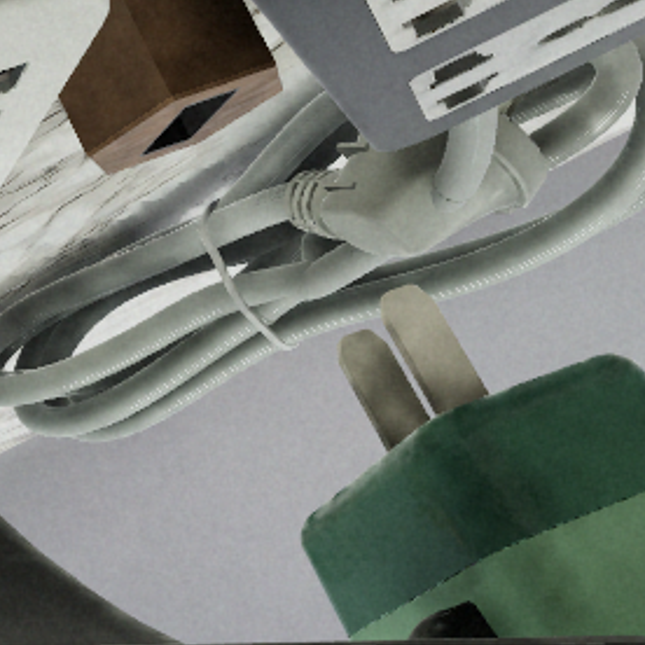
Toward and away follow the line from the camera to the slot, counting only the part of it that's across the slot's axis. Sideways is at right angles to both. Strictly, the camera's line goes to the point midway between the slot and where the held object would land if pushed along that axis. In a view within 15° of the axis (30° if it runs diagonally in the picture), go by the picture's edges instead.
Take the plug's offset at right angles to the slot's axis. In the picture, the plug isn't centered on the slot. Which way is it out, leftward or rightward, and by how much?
Rightward, 8.8 mm
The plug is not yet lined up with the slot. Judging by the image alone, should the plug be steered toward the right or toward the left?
Toward the left
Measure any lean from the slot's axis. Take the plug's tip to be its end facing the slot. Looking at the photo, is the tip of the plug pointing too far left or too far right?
It's pointing too far left.
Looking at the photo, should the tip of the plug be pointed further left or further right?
It should be pointed further right.
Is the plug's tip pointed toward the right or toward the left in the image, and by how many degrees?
Toward the left, 1.9°
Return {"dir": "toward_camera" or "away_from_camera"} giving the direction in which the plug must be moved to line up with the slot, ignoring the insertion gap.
{"dir": "toward_camera"}
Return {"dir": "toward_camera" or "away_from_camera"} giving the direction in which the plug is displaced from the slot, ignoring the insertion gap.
{"dir": "away_from_camera"}
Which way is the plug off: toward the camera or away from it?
Away from the camera, 4.7 mm.
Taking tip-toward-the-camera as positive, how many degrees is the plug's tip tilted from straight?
-8.0 degrees
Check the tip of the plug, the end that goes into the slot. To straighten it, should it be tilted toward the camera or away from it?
Toward the camera
